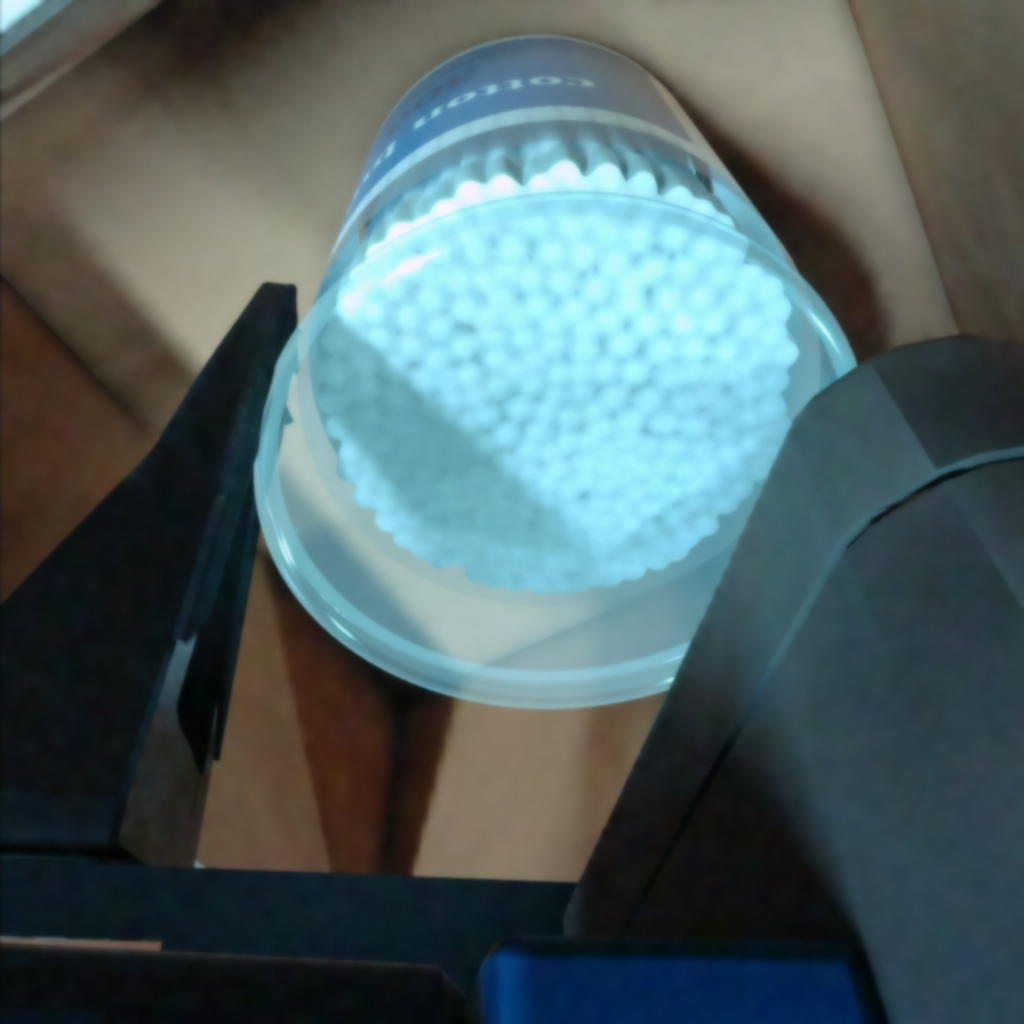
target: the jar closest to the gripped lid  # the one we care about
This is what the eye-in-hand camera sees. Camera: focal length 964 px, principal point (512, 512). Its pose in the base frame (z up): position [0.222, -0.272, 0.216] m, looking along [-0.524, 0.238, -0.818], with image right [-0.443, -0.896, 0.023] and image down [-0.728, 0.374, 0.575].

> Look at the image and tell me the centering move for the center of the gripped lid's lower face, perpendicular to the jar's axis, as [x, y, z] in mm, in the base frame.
[2.8, -1.9, 0.0]

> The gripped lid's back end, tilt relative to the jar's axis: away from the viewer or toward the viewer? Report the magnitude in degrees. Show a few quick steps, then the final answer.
If it were straight, the gripped lid would be seen about 34° from end-on
It's seen about 38° from end-on
Its back end leans 38 - 34 = 4° away from the viewer, so its leading end points toward the viewer
=> 4 deg away

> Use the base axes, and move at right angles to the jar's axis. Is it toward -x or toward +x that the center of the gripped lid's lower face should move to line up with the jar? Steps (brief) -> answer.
Move to the right ≈ 0.9 mm, along [-0.32, -0.95, 0.00]
Move away from the viewer ≈ -3.3 mm, along [-0.95, 0.32, 0.00]
x: 0.9 × -0.32 + -3.3 × -0.95 = 2.8 mm
=> +x

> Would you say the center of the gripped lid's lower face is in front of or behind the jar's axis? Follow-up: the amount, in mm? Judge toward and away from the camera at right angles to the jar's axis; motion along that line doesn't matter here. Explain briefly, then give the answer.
Leading end at (561, 483), jar at (558, 409)
Gap along the axis ≈ 14.6 mm
Pushed straight on, it lands at (555, 429)
Its miss has a component of 19.3 px away from the viewer
Scale that way ≈ 5.93 px/mm
Offset = 19.3 / 5.93 = 3.3 mm
=> 3.3 mm behind

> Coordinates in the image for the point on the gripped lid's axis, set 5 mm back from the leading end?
(563, 507)

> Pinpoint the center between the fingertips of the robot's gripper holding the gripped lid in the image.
(566, 360)

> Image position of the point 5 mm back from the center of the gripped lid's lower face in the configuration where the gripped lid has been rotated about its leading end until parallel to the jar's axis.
(563, 505)

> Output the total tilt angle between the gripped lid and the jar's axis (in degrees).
4
